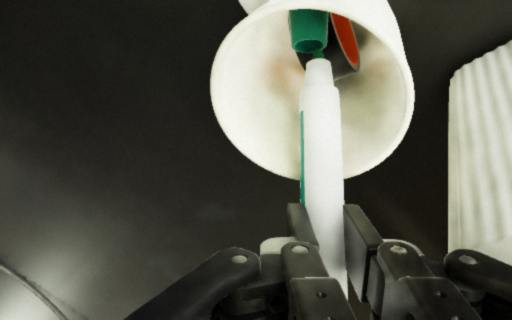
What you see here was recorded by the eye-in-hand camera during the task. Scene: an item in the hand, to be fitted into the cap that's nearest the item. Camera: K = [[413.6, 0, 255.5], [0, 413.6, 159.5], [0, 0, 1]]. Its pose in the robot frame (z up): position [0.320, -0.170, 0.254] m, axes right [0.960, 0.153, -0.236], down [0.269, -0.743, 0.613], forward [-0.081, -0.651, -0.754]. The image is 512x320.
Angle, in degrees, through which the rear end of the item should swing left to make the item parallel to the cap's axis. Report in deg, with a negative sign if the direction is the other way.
1
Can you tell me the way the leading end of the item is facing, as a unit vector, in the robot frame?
[-0.26, 0.54, -0.80]
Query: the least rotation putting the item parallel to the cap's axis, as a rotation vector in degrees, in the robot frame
[6, 0, -2]
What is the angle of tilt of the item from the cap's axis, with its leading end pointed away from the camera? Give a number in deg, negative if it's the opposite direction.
6
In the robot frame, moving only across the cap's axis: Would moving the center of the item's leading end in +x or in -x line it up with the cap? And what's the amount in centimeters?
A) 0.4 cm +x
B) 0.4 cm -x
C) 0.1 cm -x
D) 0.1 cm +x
B
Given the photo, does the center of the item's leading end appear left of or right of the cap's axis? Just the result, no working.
right
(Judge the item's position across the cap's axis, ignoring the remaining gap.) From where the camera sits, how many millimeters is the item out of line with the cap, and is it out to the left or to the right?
4 mm, to the right
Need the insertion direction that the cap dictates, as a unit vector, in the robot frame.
[-0.25, 0.63, -0.73]
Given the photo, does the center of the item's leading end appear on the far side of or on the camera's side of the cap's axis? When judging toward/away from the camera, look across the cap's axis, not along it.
camera's side
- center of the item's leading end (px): [318, 50]
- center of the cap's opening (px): [309, 46]
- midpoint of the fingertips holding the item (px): [321, 227]
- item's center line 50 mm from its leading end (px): [320, 154]
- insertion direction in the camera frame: [0.03, -0.99, 0.16]
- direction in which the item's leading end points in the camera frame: [0.02, -0.96, 0.27]
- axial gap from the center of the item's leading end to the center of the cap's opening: 0.4 cm
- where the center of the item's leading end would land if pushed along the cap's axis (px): [318, 43]
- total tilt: 7°
